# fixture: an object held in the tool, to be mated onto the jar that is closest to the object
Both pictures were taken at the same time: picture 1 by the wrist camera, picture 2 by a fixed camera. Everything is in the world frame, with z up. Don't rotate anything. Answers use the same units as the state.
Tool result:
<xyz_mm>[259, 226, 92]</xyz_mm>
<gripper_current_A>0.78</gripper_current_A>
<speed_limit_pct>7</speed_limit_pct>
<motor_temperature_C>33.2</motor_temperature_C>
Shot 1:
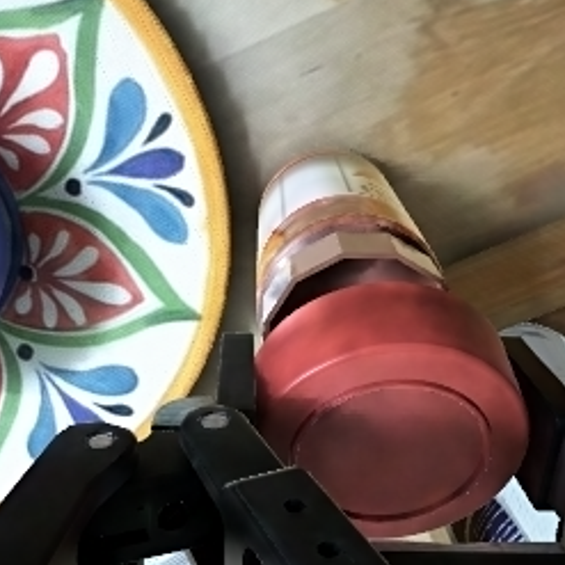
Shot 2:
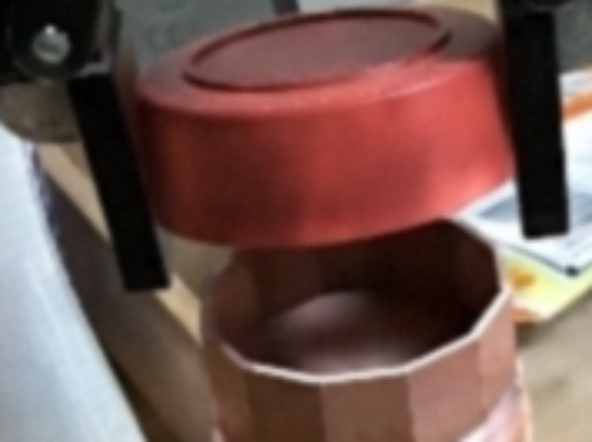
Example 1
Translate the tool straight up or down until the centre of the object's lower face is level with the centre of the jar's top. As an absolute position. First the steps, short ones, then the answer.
Now at [259, 226, 92]
Move by [0, 0, -19]
x: 259 + 0 = 259
y: 226 + 0 = 226
z: 92 - 19 = 73
Answer: [259, 226, 73]
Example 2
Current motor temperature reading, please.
33.2 C
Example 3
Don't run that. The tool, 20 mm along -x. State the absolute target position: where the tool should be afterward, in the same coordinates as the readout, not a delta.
[239, 226, 92]
